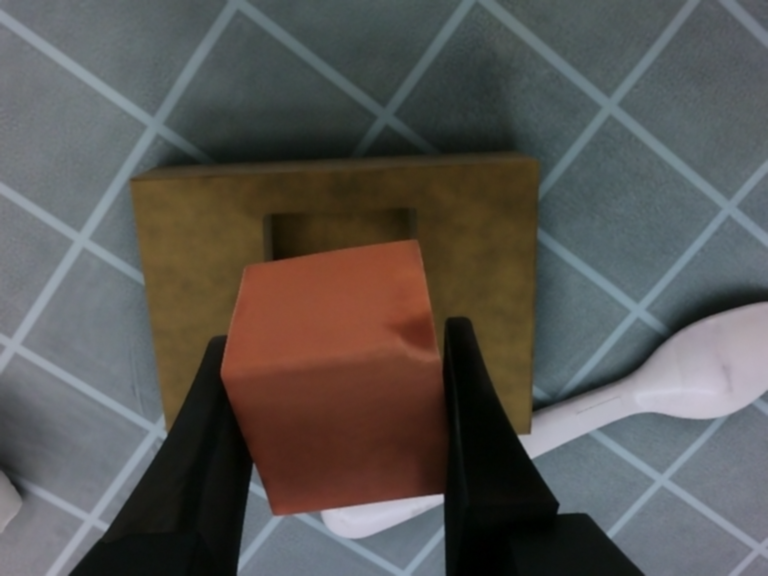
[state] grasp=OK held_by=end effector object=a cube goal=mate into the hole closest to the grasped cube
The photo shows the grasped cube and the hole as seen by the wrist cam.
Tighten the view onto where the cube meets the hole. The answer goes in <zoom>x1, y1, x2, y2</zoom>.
<zoom>170, 150, 520, 500</zoom>
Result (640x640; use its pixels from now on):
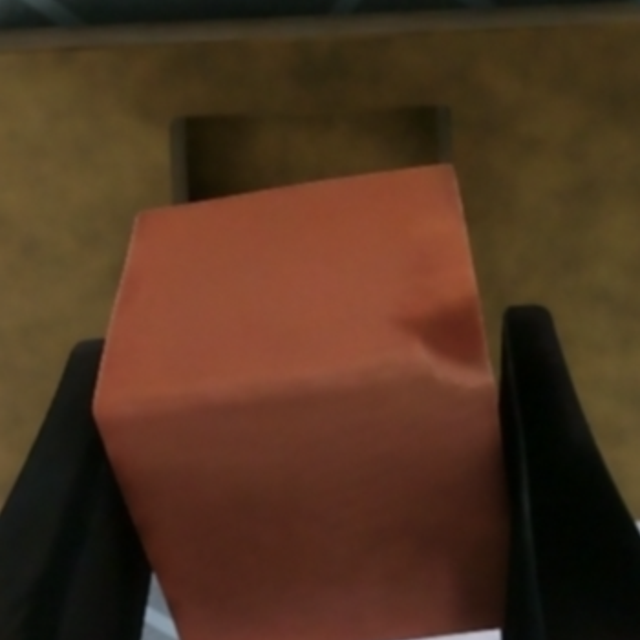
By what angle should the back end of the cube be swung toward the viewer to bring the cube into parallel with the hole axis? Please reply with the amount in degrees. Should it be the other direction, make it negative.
15
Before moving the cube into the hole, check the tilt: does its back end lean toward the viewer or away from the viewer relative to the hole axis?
Away
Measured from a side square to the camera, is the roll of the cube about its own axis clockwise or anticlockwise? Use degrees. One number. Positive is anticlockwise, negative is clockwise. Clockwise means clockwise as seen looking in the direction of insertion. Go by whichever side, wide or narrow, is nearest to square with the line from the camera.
10
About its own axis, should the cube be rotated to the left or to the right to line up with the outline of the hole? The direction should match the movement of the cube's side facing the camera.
Right
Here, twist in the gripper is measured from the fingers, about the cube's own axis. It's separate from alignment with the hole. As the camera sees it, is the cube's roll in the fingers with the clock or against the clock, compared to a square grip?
against the clock
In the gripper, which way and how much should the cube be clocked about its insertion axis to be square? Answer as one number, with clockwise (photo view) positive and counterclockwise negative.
7°
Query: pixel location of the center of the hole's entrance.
(314, 246)
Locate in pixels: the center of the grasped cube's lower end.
(316, 313)
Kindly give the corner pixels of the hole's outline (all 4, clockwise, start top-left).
(160, 117), (451, 103), (457, 365), (185, 381)
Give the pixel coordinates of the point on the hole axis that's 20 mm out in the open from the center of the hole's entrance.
(315, 293)
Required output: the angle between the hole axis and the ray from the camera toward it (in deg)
17
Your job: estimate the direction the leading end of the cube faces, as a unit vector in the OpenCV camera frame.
[-0.05, -0.54, 0.84]
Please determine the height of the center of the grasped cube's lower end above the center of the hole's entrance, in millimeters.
26.6
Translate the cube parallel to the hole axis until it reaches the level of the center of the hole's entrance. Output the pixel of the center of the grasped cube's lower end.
(315, 247)
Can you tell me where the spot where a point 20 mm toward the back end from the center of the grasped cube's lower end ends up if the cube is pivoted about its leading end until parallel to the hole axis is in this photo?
(317, 380)
